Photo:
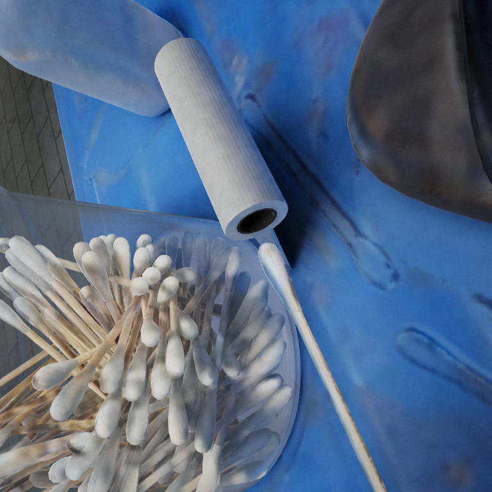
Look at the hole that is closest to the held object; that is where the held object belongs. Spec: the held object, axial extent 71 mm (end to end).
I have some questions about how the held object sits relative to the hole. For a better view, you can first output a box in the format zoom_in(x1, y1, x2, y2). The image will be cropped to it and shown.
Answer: zoom_in(170, 200, 400, 430)
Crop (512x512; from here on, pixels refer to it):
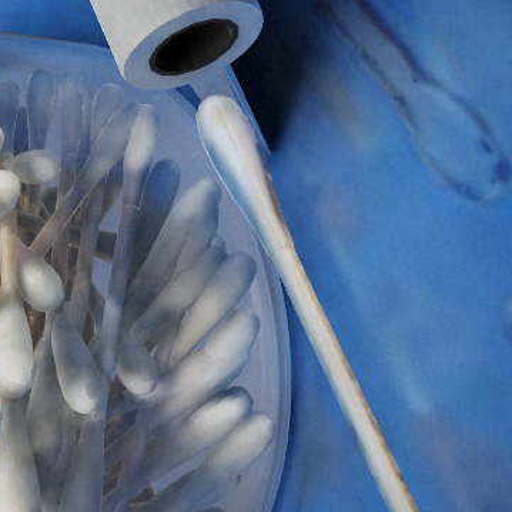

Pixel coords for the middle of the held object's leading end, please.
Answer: (210, 99)

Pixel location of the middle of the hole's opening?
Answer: (194, 48)

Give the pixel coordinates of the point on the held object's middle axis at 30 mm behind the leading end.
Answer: (366, 431)

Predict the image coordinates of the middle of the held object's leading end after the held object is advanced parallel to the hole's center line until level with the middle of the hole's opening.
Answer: (197, 71)

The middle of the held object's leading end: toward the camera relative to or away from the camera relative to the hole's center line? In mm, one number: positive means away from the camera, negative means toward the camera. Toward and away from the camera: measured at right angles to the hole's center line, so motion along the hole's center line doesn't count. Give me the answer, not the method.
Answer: 4.6
